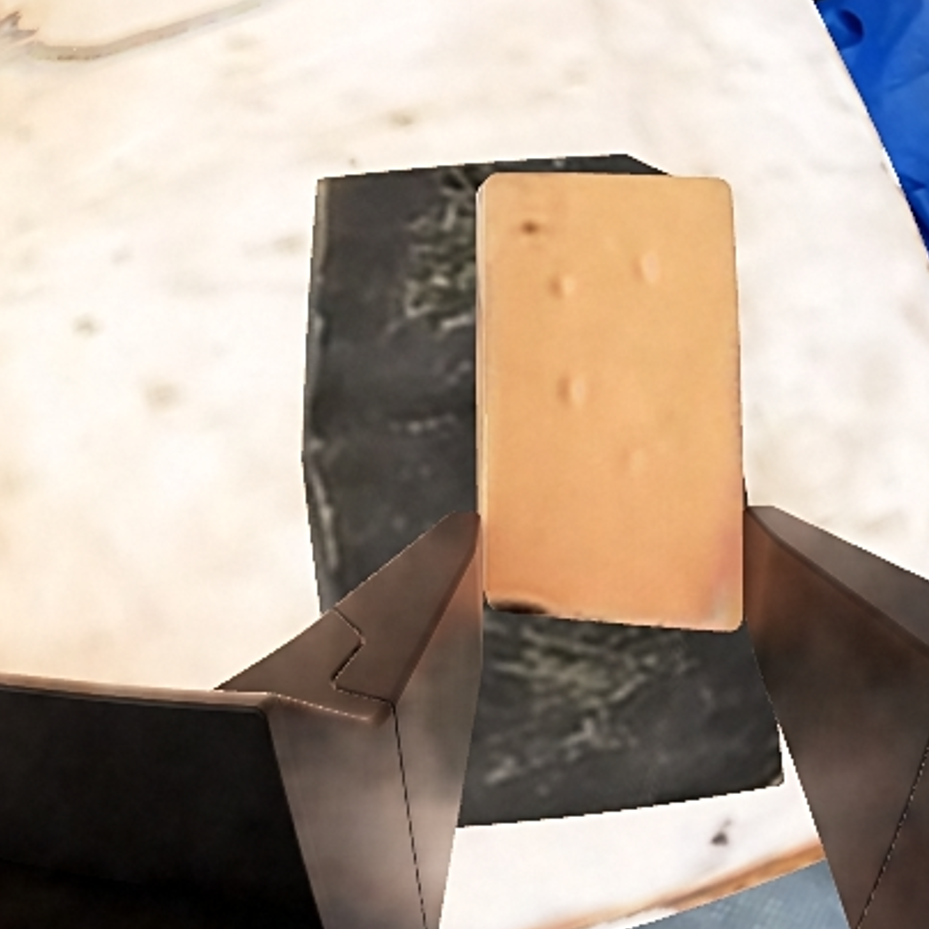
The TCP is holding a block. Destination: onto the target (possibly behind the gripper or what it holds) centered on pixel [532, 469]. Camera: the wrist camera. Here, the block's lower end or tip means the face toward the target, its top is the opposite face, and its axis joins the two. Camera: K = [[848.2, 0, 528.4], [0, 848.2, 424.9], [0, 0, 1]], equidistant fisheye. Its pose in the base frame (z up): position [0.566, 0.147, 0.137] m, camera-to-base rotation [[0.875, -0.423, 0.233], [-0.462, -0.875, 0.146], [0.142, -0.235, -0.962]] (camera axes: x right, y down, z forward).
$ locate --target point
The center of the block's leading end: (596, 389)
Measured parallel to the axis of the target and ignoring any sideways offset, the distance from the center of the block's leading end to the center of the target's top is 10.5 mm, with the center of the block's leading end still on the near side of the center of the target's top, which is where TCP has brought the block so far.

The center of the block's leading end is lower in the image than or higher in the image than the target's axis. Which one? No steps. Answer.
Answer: higher

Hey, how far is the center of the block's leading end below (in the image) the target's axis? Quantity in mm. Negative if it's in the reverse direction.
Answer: -9.8

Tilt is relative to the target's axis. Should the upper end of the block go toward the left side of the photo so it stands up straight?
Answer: No

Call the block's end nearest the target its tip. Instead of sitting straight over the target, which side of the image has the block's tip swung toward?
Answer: Right

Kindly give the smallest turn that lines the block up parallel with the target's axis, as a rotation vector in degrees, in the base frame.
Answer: [-6, 8, 0]

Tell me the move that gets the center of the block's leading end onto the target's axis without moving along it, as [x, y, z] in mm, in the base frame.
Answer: [-11.5, -5.1, 0.0]

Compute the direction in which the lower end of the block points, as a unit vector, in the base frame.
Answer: [0.14, 0.11, -0.98]

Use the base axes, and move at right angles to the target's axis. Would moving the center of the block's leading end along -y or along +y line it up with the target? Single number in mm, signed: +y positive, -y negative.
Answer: -5.1

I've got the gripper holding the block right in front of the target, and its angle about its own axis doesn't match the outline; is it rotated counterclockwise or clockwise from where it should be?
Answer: It's rotated 5.4° clockwise from where it should be.

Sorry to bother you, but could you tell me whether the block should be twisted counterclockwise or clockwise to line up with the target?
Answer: Counterclockwise

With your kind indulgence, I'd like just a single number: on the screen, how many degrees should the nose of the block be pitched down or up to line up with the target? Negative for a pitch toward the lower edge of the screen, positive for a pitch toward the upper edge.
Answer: -9.4°

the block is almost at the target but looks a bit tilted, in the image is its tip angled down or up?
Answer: its tip is angled up.

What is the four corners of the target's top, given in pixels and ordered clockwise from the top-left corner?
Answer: (290, 167), (684, 152), (789, 781), (343, 854)

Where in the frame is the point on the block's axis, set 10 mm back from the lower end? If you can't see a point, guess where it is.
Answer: (607, 381)

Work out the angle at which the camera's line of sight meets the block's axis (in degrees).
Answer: 10.7°

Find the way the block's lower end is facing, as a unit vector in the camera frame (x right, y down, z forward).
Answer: [-0.07, 0.08, 0.99]

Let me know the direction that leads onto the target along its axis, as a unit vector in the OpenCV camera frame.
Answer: [-0.14, 0.24, 0.96]

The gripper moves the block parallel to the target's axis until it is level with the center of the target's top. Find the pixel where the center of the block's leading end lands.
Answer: (581, 408)

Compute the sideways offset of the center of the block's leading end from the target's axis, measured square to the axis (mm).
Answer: 12.6 mm

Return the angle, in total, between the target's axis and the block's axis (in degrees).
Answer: 10.3°
